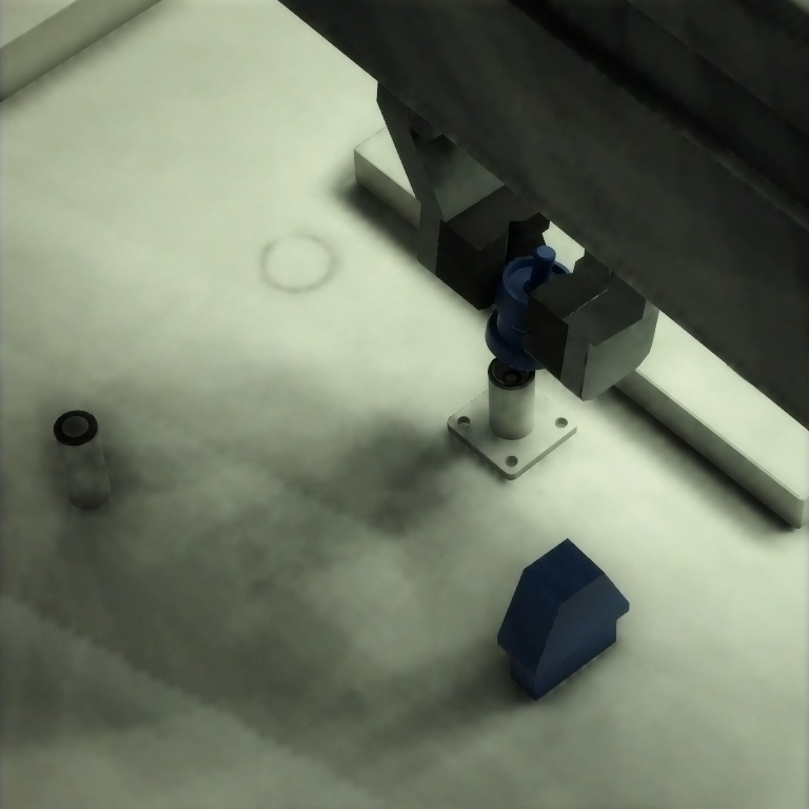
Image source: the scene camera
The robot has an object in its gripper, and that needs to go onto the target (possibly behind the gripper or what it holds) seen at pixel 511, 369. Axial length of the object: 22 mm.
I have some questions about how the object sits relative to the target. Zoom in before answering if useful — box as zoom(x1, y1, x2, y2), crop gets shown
zoom(400, 180, 650, 430)
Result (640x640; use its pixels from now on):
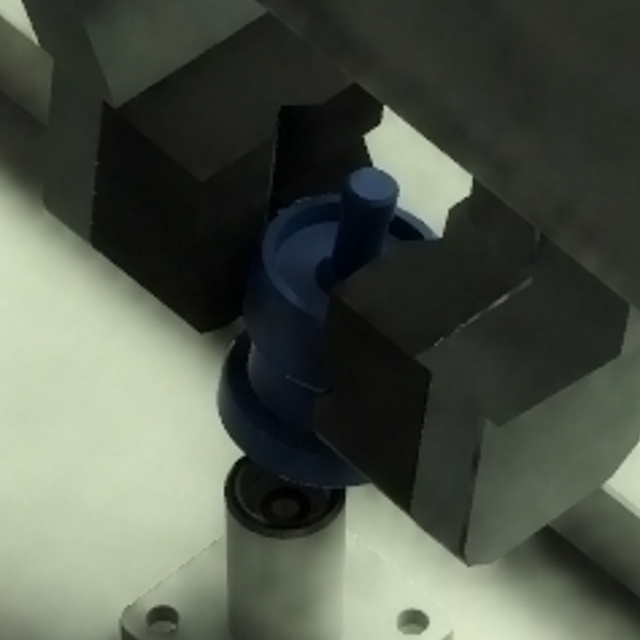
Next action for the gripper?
Tilt the object's upper end 9 degrees left and 4 degrees towards the camera, pivoting on its leading end. Shift the object 3 mm left and 5 mm towards the camera. Then slide it straight on.
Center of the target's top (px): [285, 486]
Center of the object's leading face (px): [321, 414]
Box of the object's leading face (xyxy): [215, 337, 426, 493]
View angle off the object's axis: 45 degrees
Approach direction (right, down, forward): [0.04, 0.62, 0.79]
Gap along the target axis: 2 mm
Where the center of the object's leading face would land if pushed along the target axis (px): [321, 434]
